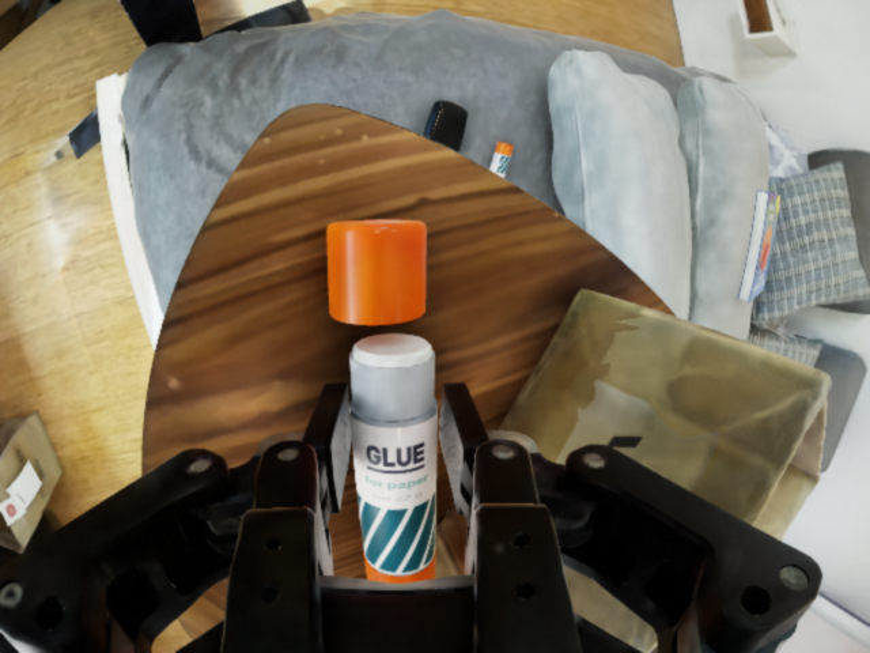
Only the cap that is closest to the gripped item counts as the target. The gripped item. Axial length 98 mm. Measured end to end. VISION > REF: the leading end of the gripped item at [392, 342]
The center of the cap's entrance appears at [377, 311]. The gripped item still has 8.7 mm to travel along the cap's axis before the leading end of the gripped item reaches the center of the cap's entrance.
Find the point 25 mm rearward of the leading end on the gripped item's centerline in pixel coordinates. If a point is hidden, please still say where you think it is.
[394, 421]

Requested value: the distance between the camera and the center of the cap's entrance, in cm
11.4 cm

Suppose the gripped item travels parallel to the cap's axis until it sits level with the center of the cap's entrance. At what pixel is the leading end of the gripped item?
[391, 313]

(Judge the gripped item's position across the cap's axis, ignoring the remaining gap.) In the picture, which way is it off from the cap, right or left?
right

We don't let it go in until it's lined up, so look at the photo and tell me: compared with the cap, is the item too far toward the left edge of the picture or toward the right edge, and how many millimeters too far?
Toward the right edge, 3.8 mm

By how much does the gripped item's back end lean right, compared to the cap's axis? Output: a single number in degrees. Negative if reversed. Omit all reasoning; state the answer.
0

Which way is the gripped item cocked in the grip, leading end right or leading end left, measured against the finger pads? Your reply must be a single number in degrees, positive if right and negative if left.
-1

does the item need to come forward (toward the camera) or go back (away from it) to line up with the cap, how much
back, 2.7 mm

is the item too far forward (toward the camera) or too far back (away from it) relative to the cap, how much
too far forward, 2.7 mm

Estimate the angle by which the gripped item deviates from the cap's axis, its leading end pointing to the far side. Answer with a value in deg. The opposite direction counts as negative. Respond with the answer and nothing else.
+3

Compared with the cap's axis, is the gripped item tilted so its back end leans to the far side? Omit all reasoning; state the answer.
no
